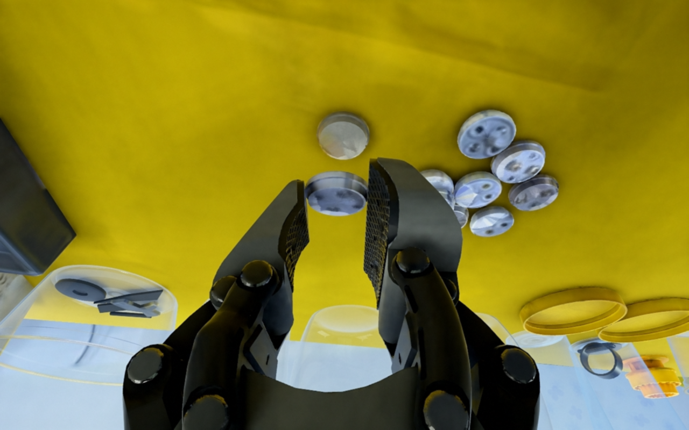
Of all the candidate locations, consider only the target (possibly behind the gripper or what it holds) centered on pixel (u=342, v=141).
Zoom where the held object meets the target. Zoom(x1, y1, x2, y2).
zoom(280, 80, 440, 240)
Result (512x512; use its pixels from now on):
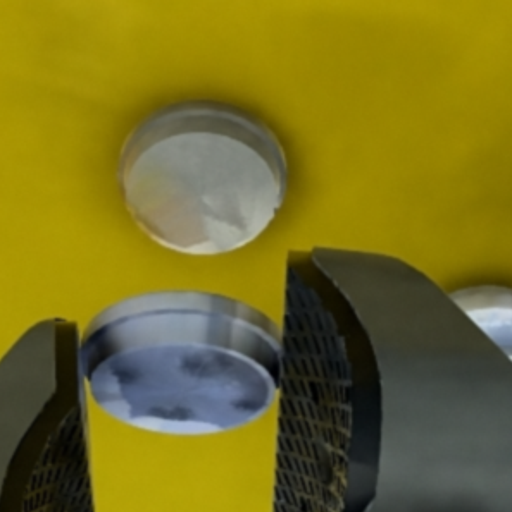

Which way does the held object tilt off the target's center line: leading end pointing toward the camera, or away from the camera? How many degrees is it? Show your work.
Leading end at (184, 346)
10 mm back along its center line: (181, 416)
If it were straight, that would be at (182, 406)
The difference has a component of 11.0 px away from the camera
At about 5.34 px/mm, that's 11.0 / 5.34 = 2.1 mm
Its tail end leans asin(2.1 / 10) = 12° that way, so its leading end points toward the camera
Answer: Toward, 12°

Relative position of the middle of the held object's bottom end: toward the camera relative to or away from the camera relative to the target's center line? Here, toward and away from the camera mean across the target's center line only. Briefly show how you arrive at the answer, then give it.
Leading end at (184, 346), target at (201, 197)
Gap along the axis ≈ 36.1 mm
Pushed straight on, it lands at (192, 171)
Its miss has a component of 25.3 px toward the camera
Scale that way ≈ 5.44 px/mm
Offset = 25.3 / 5.44 = 4.7 mm
Answer: Toward
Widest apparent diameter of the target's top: 153 px
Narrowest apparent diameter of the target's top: 123 px
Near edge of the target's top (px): (204, 131)
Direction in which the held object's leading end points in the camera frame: [0.03, -0.89, 0.46]
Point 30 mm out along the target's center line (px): (196, 338)
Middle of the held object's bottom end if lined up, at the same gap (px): (195, 372)
